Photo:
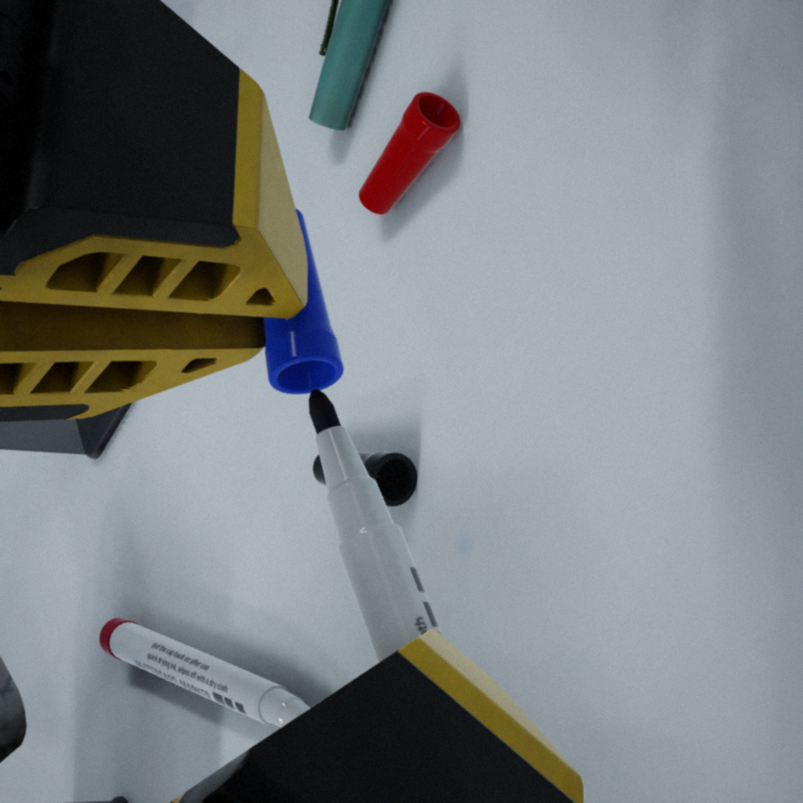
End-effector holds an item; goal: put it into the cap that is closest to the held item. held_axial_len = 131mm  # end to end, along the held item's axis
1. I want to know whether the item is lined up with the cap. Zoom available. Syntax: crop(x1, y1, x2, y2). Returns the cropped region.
crop(200, 320, 430, 550)
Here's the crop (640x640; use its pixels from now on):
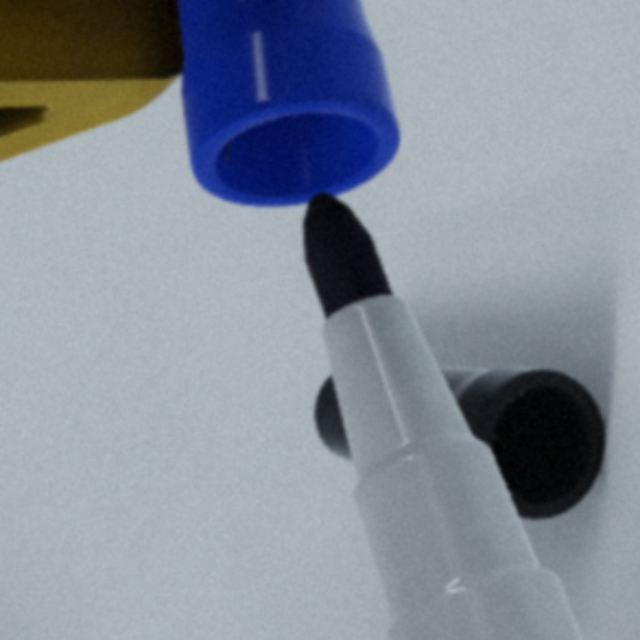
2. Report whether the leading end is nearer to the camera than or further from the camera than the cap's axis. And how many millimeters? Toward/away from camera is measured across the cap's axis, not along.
nearer, 4 mm
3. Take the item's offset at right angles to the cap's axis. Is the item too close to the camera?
Yes.
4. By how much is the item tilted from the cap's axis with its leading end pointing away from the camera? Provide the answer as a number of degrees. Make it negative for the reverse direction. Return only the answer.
-7.0
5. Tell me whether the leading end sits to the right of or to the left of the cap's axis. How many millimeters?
right, 1 mm
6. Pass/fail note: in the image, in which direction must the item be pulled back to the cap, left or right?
Left
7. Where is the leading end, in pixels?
[318, 195]
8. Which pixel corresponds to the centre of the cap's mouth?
[297, 156]
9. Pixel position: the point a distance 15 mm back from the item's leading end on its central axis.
[395, 403]
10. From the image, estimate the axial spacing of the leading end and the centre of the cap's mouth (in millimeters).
5 mm
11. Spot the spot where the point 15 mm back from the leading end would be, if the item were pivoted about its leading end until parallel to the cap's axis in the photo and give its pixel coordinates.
[356, 402]
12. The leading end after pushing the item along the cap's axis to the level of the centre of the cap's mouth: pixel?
[305, 126]
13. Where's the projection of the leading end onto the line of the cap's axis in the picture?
[309, 225]
